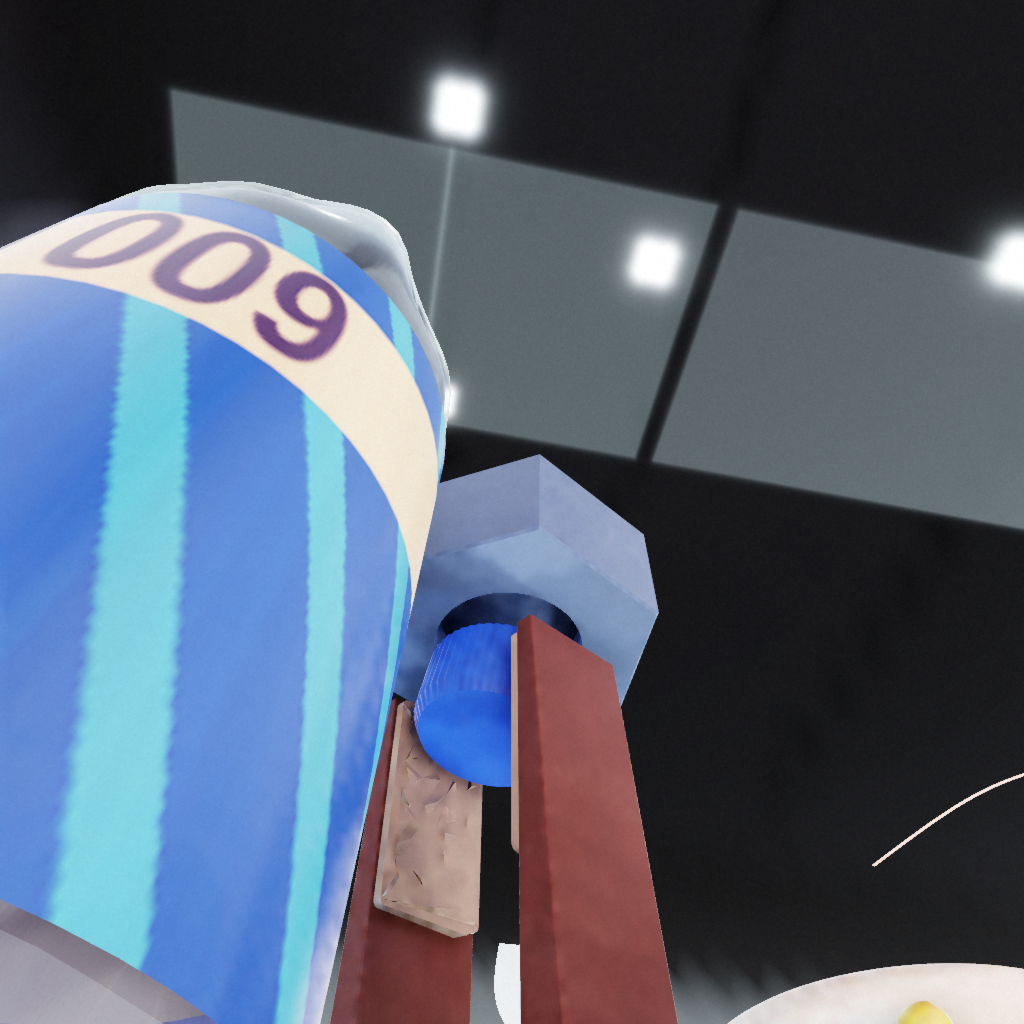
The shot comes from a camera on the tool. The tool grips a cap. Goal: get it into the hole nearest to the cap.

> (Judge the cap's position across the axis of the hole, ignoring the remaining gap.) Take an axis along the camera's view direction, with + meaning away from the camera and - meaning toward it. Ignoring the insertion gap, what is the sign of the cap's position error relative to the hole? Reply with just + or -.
+
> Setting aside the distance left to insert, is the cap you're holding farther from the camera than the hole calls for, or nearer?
Farther
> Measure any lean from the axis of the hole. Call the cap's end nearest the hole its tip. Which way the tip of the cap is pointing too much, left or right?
It points too much to the right.
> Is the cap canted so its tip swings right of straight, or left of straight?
Right
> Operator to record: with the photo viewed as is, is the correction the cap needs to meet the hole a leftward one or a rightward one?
Rightward
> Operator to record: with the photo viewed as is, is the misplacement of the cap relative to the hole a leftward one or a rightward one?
Leftward
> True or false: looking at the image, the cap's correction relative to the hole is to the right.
True
